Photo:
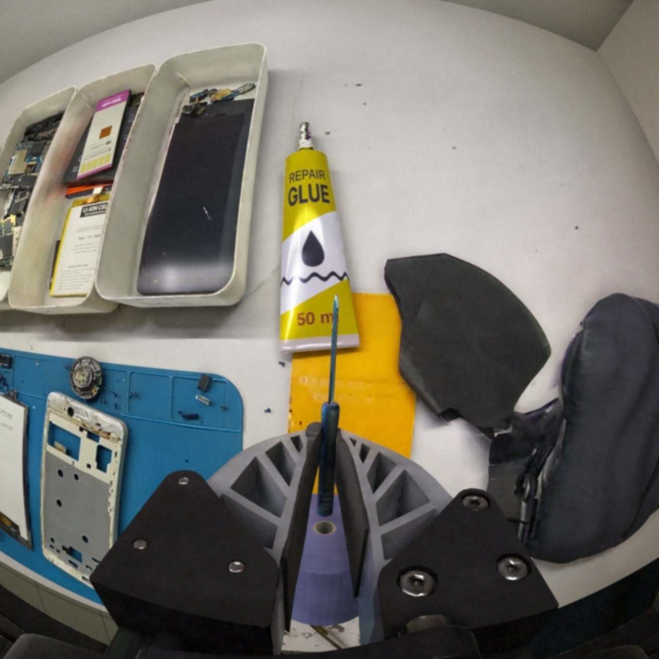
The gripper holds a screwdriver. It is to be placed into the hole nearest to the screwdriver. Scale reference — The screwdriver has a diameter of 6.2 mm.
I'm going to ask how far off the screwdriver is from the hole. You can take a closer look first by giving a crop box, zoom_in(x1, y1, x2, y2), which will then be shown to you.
zoom_in(260, 440, 380, 560)
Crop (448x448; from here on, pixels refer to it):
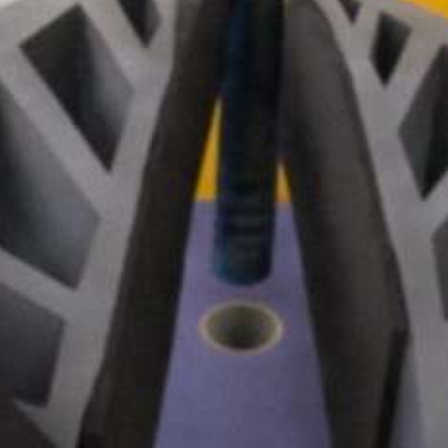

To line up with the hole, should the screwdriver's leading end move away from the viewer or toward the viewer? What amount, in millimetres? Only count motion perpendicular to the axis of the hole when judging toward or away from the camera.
Toward, 0.3 mm

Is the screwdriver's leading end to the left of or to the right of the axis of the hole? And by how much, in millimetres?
Left, 0.3 mm

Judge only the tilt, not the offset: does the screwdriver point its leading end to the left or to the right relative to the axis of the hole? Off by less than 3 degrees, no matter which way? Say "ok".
ok

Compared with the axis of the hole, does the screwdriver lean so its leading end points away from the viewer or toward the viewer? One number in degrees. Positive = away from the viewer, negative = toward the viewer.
-3
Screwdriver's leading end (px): (241, 272)
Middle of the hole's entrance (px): (241, 327)
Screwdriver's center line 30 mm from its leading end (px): (256, 13)
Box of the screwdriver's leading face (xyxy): [211, 255, 272, 289]
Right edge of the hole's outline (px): (277, 329)
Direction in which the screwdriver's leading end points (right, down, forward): [-0.05, 0.99, 0.09]
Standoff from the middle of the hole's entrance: 7.5 mm
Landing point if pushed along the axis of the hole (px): (238, 325)
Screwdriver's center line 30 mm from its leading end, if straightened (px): (256, 21)
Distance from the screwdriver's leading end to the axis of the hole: 0.4 mm
